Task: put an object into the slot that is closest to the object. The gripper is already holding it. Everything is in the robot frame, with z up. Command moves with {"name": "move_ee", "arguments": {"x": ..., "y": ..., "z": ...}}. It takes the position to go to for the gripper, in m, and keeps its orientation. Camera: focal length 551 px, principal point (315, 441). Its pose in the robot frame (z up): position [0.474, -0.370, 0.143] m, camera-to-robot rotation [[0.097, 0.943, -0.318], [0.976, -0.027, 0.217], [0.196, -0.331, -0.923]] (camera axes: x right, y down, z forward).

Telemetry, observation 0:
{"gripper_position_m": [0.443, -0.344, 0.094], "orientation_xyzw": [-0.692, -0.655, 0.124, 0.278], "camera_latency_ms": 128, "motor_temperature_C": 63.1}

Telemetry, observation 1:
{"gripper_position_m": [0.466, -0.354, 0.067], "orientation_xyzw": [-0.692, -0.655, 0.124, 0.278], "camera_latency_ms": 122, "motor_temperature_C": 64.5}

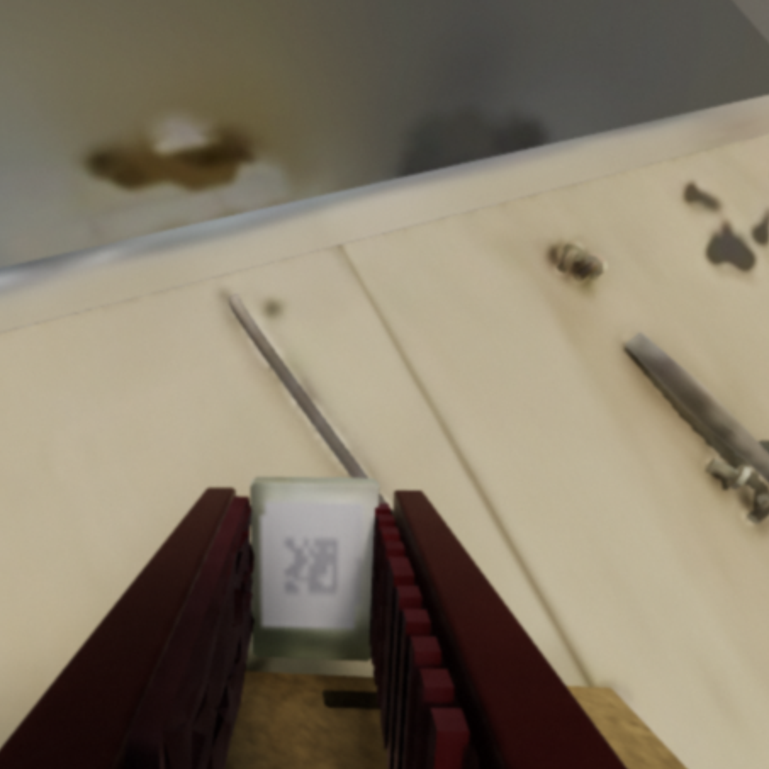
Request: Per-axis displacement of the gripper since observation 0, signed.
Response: [0.023, -0.010, -0.027]
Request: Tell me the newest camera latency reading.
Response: 122 ms
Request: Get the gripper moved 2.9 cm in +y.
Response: {"name": "move_ee", "arguments": {"x": 0.466, "y": -0.325, "z": 0.067}}
